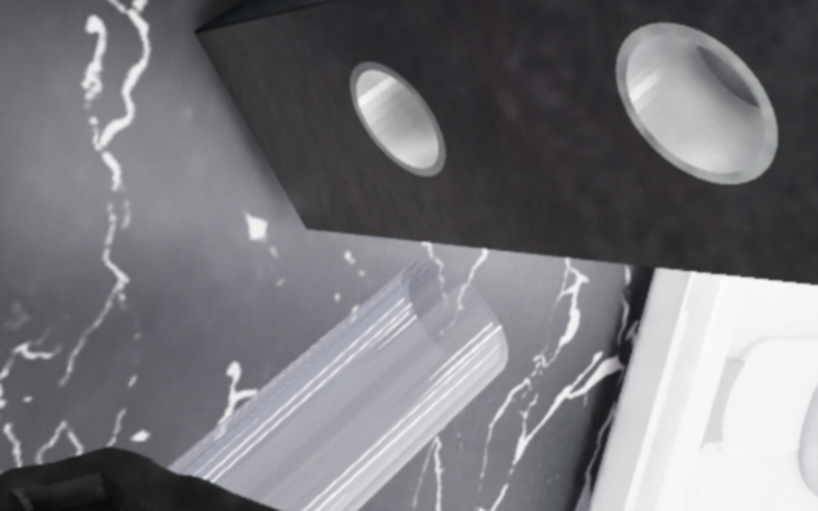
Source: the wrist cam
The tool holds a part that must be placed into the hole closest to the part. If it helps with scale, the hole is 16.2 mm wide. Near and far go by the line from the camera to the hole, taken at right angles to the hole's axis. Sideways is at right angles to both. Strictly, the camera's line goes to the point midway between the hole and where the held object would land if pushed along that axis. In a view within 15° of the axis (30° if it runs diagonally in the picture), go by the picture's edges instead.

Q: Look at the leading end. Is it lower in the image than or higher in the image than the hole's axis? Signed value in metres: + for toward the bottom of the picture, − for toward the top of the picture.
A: +0.0001

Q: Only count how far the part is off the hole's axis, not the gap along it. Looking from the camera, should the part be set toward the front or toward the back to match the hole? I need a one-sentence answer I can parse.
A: It should be set toward the front.

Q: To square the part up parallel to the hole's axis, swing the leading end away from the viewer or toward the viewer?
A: toward

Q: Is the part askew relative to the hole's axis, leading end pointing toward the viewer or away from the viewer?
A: away
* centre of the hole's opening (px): (692, 105)
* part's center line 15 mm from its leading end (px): (334, 426)
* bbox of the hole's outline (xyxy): [626, 34, 764, 172]
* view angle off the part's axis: 60°
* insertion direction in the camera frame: [0.71, -0.52, 0.46]
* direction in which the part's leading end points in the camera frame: [0.68, -0.49, 0.55]
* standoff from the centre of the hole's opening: 0.0344 m
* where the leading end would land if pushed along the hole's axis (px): (683, 115)
